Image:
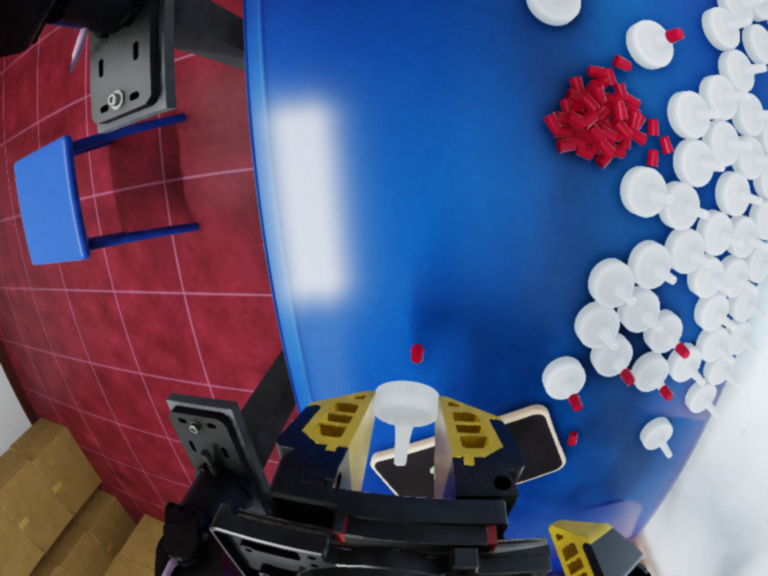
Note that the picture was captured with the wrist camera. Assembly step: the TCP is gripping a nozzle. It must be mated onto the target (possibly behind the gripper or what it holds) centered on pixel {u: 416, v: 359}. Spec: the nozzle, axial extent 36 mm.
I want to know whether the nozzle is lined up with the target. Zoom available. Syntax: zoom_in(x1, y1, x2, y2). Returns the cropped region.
zoom_in(330, 340, 460, 470)
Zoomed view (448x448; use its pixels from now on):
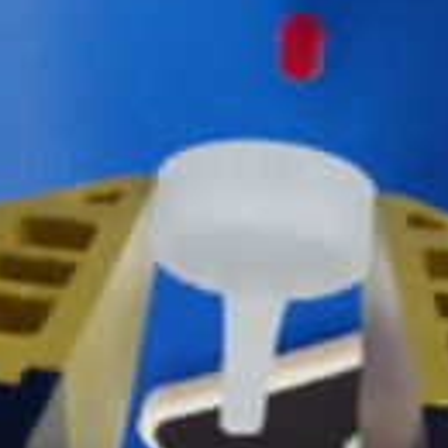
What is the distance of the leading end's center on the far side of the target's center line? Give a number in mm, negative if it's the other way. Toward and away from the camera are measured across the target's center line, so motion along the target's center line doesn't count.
-0.3
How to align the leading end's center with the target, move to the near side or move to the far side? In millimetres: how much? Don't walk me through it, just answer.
0.3 mm to the far side
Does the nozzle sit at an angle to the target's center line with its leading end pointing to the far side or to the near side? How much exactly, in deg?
26° to the near side
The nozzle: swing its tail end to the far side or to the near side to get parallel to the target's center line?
Near side
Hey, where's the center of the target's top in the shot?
(299, 66)
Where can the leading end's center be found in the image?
(266, 191)
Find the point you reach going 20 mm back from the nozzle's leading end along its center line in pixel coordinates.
(252, 320)
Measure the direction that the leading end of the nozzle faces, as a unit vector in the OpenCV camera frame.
[0.12, -0.74, 0.66]
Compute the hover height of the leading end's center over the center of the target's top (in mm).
35.1
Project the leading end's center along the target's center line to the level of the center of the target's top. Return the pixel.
(280, 63)
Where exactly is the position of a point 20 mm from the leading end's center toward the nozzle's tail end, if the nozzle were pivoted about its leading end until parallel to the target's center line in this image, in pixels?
(255, 283)
